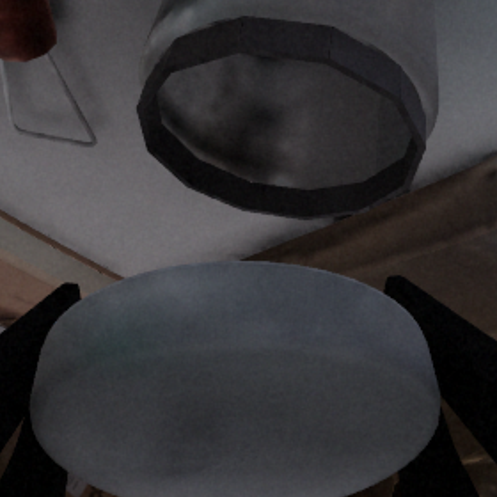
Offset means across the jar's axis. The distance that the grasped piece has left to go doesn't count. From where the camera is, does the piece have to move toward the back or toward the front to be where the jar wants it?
front
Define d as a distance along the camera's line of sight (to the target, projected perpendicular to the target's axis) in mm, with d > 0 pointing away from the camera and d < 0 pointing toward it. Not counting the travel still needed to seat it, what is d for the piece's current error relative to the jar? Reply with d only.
2.3
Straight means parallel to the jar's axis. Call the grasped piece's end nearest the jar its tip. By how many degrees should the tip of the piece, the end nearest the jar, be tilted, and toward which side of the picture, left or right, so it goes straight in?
10° to the right
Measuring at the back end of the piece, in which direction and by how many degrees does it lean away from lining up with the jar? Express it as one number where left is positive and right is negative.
-10°
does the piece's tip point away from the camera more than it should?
yes
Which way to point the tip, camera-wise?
Toward the camera.
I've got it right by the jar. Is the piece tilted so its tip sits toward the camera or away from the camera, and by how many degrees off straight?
Tip away from the camera, 22°
